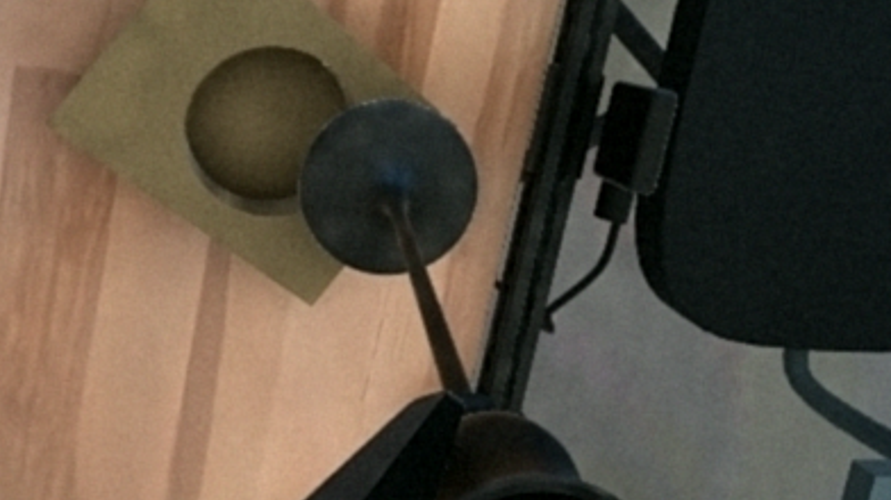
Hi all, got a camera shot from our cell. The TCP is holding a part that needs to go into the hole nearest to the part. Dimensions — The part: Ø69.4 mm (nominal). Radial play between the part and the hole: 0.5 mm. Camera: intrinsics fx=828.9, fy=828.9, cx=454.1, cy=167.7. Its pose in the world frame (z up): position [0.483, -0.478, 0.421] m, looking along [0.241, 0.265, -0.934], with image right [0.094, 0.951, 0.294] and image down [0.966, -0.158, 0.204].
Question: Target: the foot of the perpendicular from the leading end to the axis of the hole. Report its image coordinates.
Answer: (282, 147)

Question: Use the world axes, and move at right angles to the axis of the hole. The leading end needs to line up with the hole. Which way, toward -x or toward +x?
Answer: -x

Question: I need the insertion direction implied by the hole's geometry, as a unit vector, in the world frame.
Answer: [0.00, 0.00, -1.00]

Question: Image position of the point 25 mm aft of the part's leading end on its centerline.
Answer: (394, 202)

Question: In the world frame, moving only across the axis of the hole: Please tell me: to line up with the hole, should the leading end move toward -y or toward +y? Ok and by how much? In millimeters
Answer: 38 mm -y

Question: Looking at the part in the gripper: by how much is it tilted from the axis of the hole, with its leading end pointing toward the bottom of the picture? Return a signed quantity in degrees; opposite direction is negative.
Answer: +1

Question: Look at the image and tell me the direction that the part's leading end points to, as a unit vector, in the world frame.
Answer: [0.03, 0.15, -0.99]

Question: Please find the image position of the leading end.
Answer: (389, 187)

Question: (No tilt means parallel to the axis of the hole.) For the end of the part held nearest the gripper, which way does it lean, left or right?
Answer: left

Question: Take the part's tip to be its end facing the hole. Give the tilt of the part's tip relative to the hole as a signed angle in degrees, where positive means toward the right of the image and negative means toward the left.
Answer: +9°

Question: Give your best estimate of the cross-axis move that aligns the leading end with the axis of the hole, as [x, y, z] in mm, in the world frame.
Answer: [-21.9, -38.0, 0.0]

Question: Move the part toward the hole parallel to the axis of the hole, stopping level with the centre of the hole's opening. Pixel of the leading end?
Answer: (372, 170)

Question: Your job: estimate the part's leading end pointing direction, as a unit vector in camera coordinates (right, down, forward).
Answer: [-0.15, -0.19, 0.97]

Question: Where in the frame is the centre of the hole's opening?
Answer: (274, 133)

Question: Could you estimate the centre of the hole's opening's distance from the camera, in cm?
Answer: 34.6 cm

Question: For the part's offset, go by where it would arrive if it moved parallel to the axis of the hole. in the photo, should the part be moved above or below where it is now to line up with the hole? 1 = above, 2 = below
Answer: 1

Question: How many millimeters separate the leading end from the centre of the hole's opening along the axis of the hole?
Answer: Can't tell exactly when looking along the axis: probably 22 to 58 mm. A look from the side would settle it.

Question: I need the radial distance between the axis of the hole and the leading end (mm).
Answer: 44
